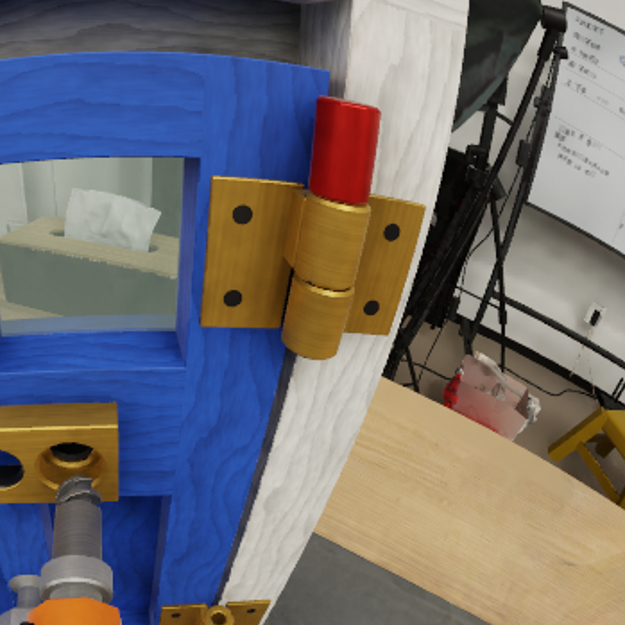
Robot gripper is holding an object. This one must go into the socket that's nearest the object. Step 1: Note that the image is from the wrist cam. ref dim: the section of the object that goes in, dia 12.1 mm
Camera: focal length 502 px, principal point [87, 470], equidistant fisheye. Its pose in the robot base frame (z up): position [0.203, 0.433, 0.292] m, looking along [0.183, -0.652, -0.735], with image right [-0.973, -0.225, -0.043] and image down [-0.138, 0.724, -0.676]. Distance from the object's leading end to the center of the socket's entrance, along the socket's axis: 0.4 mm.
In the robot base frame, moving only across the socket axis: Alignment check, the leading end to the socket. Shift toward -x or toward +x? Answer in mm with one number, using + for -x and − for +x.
-2.2
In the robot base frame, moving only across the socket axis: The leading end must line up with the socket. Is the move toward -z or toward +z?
+z
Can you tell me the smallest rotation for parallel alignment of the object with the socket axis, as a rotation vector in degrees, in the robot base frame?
[0, 0, 0]
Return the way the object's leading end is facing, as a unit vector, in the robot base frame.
[0.22, -0.98, 0.00]
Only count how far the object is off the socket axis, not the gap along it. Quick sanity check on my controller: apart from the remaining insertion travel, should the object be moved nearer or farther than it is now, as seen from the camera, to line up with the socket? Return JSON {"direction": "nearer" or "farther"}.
{"direction": "nearer"}
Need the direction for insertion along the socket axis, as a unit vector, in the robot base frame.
[0.22, -0.98, 0.00]
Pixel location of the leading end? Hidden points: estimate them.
[79, 474]
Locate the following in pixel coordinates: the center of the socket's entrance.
[70, 467]
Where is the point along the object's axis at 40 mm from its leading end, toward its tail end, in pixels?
[75, 605]
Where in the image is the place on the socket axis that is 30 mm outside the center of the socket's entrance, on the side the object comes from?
[66, 560]
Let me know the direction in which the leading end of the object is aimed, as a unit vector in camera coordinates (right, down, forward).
[0.01, -0.74, 0.68]
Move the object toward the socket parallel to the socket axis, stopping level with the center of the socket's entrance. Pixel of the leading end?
[79, 473]
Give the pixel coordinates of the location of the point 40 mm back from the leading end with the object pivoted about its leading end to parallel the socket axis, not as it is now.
[76, 605]
